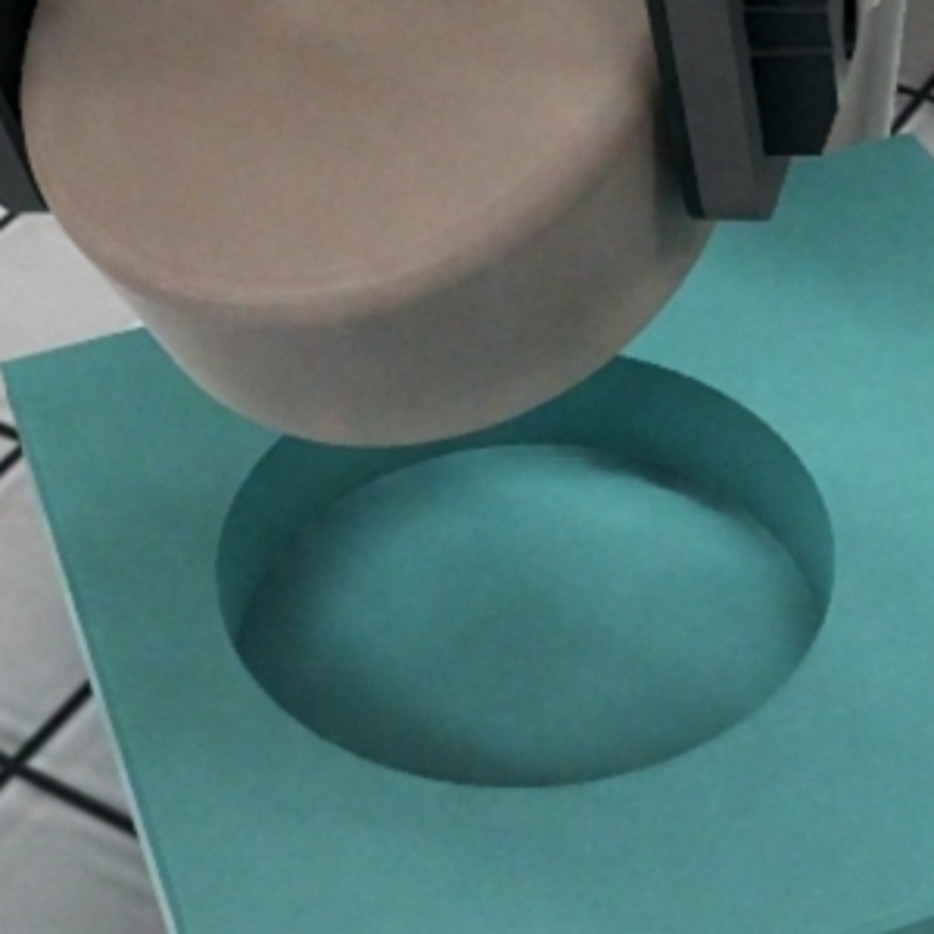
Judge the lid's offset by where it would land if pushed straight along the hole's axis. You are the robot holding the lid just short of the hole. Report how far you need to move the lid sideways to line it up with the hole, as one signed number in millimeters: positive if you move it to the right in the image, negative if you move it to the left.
+7.8 mm

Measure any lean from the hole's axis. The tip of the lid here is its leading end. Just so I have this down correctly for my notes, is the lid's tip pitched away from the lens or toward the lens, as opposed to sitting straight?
Away

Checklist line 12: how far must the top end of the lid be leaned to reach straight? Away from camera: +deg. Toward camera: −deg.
19°

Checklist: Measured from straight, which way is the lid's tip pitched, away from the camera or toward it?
The tip is pitched 19° away from the camera.

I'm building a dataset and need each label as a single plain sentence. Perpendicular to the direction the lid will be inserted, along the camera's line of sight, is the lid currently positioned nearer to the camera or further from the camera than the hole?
It is positioned further from the camera.

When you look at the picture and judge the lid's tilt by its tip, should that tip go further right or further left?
The tip should go further left.

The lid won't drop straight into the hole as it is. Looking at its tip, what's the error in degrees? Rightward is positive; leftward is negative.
+15°

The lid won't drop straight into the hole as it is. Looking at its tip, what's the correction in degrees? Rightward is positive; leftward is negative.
-15°
